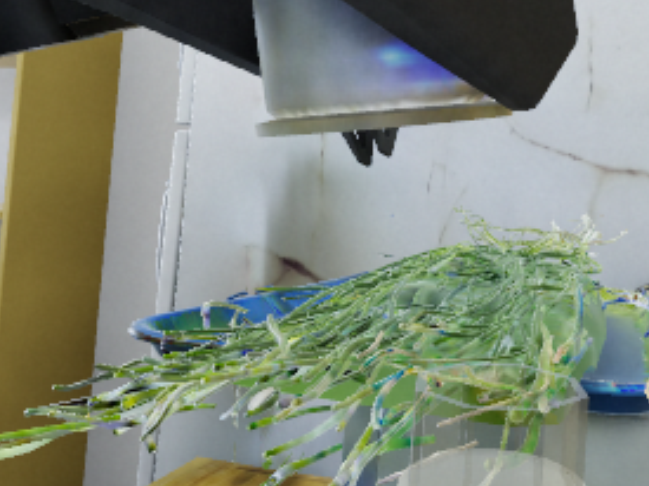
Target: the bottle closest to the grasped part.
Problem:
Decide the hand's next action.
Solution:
Tilt the grasped part's top 9° right and 8° to the far side, pivoting on its leading end. Move the grasped part 17.6 mm right and 7.7 mm to the far side. Then guide it straight on.
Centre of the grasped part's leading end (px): [389, 125]
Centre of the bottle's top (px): [500, 383]
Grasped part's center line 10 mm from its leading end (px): [381, 48]
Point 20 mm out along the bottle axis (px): [509, 244]
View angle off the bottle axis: 75°
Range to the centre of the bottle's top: 9.9 cm
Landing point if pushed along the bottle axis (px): [369, 394]
